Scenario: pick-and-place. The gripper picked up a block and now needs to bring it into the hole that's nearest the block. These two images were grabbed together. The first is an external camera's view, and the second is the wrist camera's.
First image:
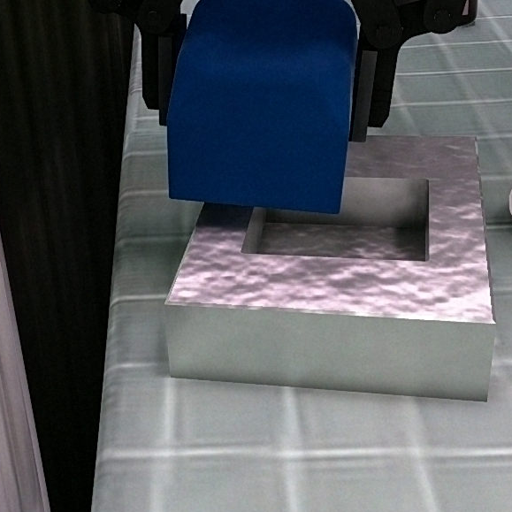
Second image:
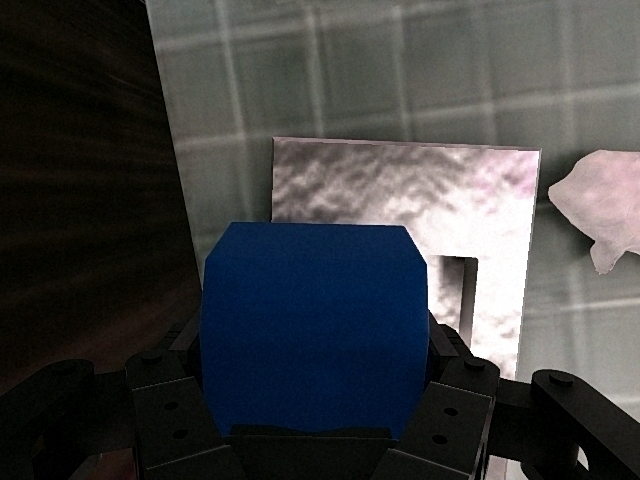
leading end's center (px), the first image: [262, 155]
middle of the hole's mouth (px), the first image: [338, 214]
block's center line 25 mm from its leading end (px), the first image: [265, 101]
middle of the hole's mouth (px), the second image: [391, 330]
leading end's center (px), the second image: [316, 303]
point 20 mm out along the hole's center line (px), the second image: [395, 347]
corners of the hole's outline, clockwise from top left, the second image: [316, 247], [479, 257], [464, 411], [309, 397]
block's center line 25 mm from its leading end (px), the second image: [314, 337]
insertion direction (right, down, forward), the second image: [0.09, -0.12, 0.99]
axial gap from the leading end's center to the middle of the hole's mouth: 17 mm
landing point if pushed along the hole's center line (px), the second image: [320, 292]
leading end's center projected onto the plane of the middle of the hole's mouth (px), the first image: [263, 195]

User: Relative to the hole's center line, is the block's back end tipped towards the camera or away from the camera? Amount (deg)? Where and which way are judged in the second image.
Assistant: 12° away

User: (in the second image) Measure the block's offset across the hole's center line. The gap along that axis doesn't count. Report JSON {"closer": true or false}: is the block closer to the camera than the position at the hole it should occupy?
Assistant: {"closer": true}

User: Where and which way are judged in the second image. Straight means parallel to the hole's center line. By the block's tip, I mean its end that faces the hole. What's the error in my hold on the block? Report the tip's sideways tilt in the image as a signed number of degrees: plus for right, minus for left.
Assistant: -5°

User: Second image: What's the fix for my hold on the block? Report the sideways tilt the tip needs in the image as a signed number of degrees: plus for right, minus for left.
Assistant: 5°

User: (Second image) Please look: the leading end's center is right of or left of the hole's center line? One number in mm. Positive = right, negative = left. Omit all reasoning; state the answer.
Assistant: -30

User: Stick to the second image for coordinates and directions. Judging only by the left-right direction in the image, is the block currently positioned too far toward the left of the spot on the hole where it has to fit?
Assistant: Yes

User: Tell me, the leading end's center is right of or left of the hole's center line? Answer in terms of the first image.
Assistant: left

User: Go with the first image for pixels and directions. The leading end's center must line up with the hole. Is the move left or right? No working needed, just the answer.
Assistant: right
